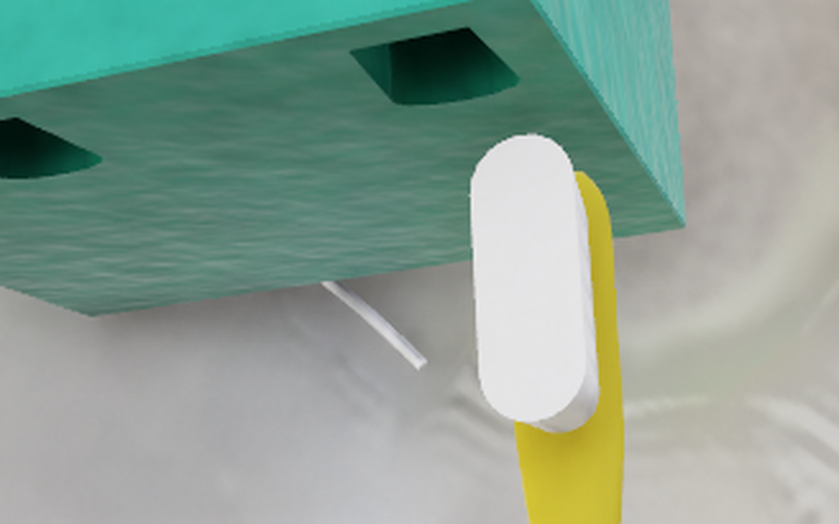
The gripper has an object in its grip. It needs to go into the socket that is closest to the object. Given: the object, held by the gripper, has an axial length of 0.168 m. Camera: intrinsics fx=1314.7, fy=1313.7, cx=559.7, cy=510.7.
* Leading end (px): (538, 158)
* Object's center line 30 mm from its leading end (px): (555, 435)

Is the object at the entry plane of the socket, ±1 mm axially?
No
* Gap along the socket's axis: 8.6 mm
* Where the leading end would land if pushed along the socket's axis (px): (533, 79)
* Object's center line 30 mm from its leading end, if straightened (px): (557, 442)
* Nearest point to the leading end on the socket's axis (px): (442, 152)

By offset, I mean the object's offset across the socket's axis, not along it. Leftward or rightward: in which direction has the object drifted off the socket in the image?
Rightward

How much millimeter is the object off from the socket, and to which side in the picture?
9.8 mm to the right

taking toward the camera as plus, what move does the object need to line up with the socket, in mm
+3.2 mm

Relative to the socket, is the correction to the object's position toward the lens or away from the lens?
Toward the lens

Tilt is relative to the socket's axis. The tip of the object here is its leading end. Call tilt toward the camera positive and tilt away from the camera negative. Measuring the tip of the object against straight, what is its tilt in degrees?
-7.0°

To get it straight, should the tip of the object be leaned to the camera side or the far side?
Lean it 7.0° to the camera side.
